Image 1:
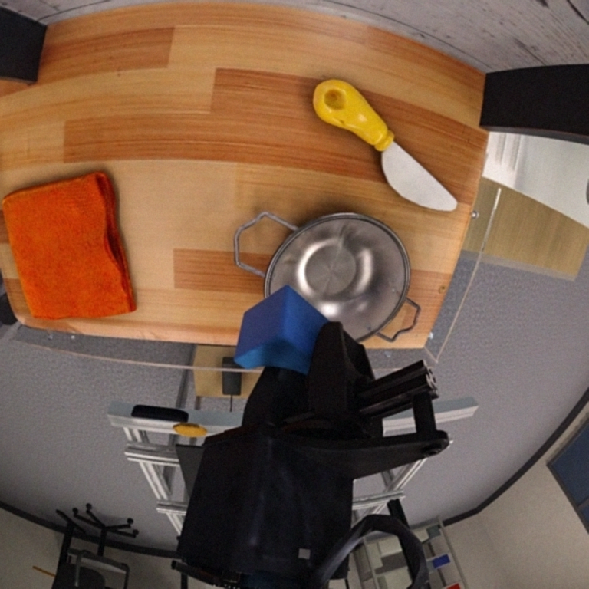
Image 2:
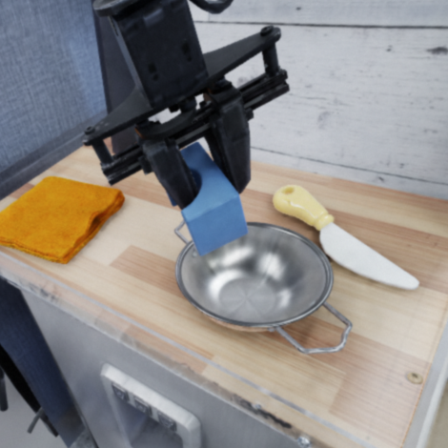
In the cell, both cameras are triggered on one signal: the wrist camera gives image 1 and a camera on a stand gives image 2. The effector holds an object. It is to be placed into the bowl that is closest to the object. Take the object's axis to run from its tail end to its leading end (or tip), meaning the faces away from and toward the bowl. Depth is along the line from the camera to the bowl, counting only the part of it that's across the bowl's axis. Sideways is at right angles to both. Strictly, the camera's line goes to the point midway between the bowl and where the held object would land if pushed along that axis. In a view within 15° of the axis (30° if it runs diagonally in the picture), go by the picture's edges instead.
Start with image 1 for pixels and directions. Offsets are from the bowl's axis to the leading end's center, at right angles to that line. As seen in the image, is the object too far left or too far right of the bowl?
Too far left

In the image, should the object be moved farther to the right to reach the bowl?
Yes

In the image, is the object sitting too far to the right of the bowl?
No

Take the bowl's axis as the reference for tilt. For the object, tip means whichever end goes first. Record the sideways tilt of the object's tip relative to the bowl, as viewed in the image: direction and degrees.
Right, 15°

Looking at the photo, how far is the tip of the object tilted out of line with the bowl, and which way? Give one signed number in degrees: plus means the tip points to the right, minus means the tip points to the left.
15°

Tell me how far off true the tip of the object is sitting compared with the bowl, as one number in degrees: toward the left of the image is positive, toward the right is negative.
-15°

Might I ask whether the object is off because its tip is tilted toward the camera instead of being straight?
Yes

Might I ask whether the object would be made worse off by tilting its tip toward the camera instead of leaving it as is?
Yes
